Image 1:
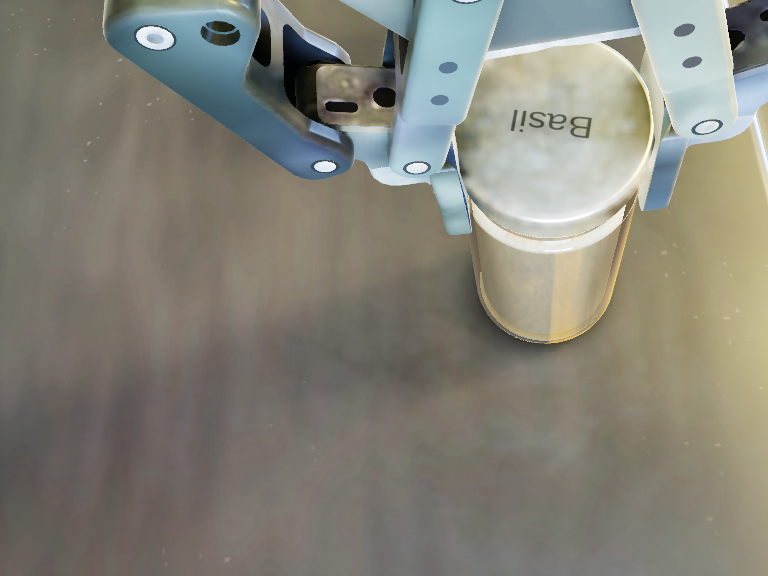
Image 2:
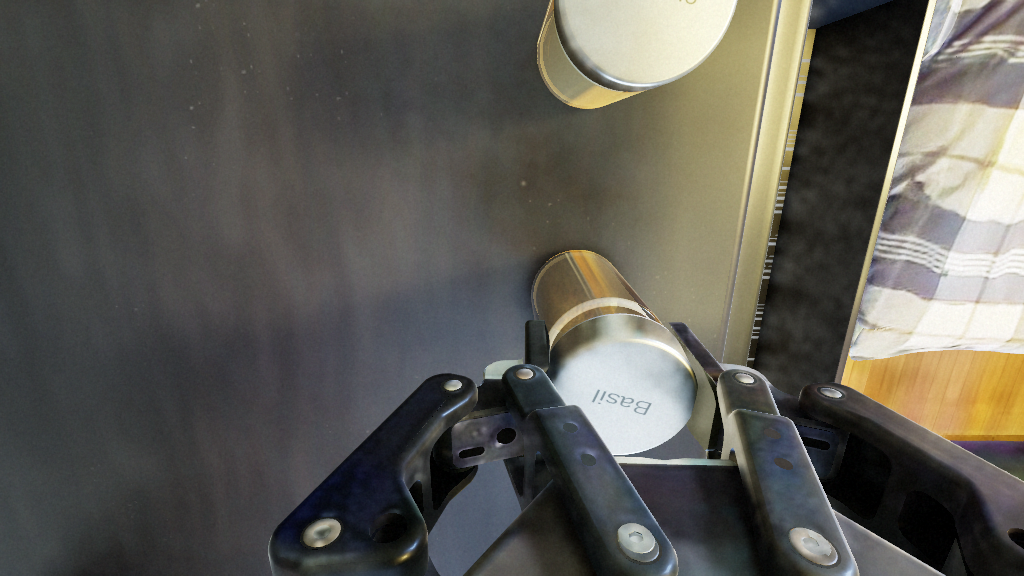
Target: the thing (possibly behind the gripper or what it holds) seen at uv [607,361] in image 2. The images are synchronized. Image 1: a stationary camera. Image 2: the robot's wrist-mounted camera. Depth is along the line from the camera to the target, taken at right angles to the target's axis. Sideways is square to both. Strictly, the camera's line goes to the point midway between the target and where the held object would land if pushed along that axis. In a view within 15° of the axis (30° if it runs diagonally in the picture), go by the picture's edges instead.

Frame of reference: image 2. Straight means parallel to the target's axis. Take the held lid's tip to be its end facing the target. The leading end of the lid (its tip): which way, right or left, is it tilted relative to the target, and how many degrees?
Right, 6°
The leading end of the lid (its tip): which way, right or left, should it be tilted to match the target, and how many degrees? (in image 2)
Left, 6°
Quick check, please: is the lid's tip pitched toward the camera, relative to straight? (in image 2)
Yes
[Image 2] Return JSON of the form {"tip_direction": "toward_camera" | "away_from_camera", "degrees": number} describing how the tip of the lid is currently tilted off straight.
{"tip_direction": "toward_camera", "degrees": 8}
